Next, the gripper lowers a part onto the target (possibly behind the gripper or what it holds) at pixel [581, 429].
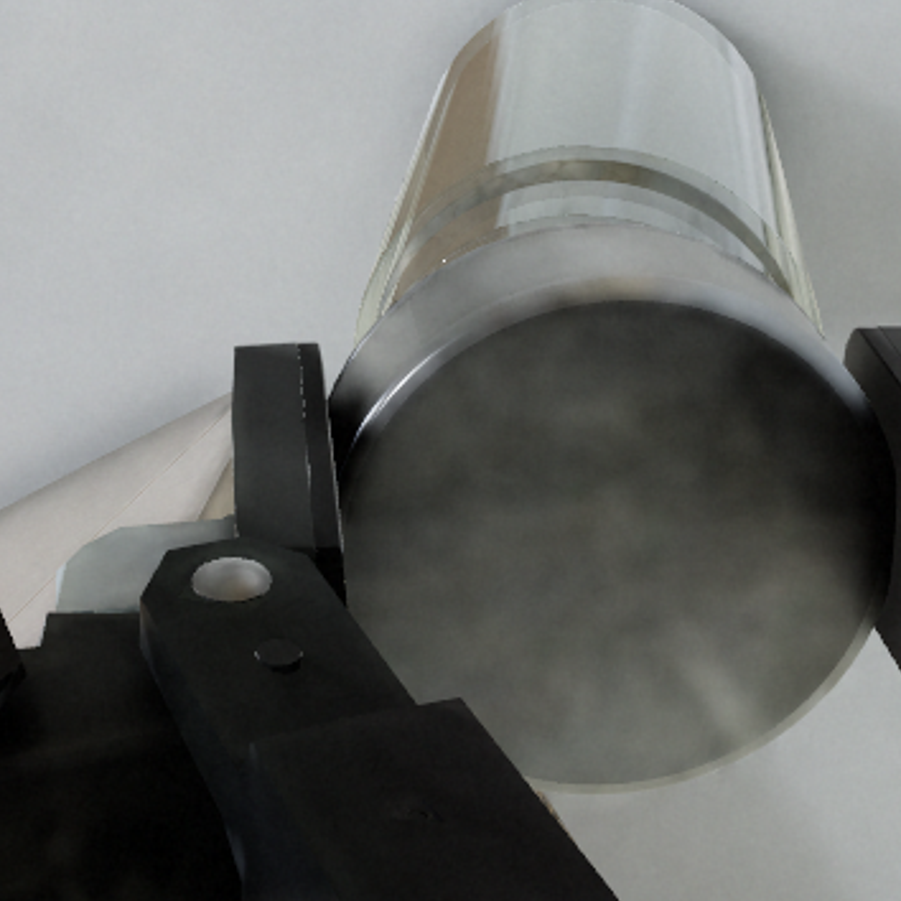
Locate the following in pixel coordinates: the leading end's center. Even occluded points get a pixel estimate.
(582, 477)
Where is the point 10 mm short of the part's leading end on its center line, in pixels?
(605, 534)
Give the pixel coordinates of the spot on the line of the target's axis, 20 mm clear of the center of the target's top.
(575, 532)
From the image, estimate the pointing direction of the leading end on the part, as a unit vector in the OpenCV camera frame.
[-0.01, -0.32, 0.95]
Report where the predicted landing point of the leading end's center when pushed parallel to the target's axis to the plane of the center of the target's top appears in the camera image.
(584, 431)
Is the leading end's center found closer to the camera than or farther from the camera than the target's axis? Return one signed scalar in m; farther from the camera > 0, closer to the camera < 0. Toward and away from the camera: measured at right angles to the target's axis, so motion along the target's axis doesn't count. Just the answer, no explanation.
0.0002
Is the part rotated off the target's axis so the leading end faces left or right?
Left
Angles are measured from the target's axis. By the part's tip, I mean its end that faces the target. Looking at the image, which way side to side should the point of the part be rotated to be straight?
Right
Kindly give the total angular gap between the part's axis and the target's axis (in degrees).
11.6°
